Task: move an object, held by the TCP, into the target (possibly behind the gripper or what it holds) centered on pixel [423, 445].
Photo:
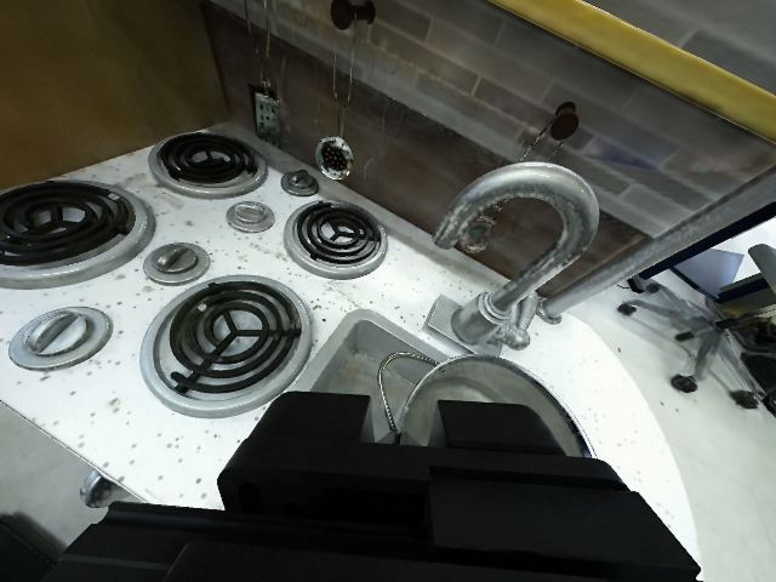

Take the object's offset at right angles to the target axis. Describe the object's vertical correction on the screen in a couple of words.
Move it up

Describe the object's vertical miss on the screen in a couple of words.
Too far down

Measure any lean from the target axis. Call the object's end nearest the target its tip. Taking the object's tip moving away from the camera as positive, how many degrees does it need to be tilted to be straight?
-4°

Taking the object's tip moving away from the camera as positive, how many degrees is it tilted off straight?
4°

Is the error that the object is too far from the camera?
Yes

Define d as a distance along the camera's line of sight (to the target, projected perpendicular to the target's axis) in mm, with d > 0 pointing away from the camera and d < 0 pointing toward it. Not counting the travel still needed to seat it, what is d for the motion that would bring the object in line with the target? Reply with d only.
-16
